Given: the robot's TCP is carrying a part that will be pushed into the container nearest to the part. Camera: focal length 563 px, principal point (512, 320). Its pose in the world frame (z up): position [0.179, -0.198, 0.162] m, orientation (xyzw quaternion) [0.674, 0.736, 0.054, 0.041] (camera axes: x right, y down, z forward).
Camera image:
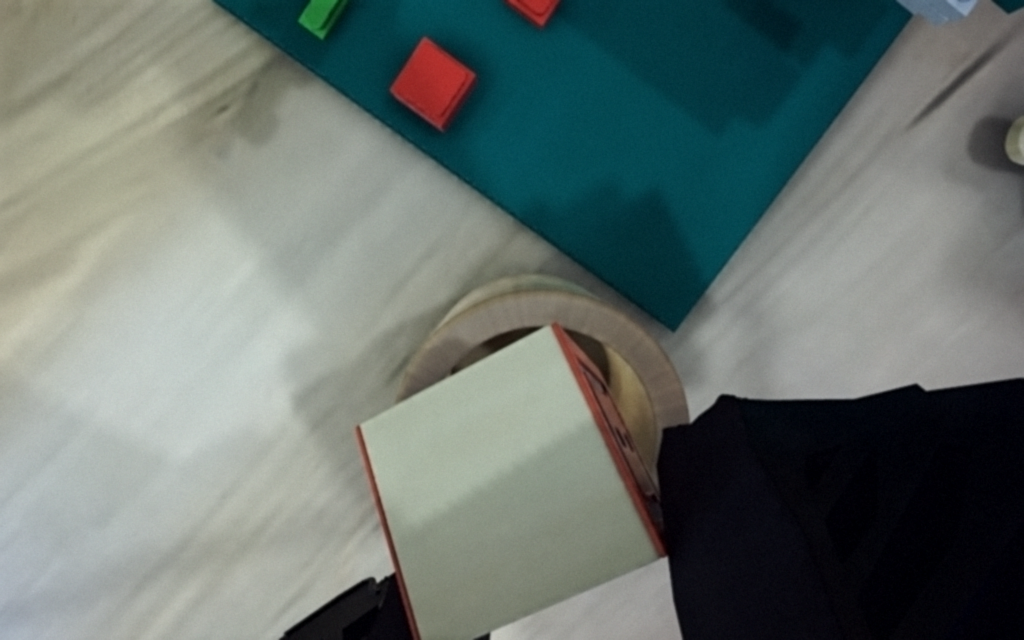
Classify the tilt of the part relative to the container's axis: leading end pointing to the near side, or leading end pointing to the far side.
Far side

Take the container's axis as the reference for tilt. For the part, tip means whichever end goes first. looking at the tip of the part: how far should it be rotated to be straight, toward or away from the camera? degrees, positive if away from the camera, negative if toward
-29°

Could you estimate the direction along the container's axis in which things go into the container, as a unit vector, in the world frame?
[0.00, 0.00, -1.00]

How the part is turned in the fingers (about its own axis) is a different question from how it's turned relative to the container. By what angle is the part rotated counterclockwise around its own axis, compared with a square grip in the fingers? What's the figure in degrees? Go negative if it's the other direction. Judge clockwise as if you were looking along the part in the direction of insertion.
0

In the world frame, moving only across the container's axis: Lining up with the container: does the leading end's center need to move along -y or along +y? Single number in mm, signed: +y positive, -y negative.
-1.3

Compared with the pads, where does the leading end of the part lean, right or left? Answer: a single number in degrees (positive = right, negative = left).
1

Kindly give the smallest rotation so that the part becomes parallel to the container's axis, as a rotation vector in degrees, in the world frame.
[-22, 23, 0]

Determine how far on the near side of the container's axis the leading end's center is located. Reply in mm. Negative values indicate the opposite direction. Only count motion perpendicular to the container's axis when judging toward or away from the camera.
-2.1

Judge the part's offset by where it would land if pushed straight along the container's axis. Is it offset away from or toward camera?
Away

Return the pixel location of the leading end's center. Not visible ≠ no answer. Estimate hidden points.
(554, 487)

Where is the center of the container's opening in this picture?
(541, 440)

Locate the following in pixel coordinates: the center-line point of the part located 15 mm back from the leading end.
(526, 485)

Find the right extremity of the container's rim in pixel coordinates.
(655, 419)

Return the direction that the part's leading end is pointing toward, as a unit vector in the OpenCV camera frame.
[0.33, 0.29, 0.90]

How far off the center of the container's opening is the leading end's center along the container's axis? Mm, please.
16.7 mm

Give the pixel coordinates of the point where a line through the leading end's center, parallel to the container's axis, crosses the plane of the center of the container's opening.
(547, 450)
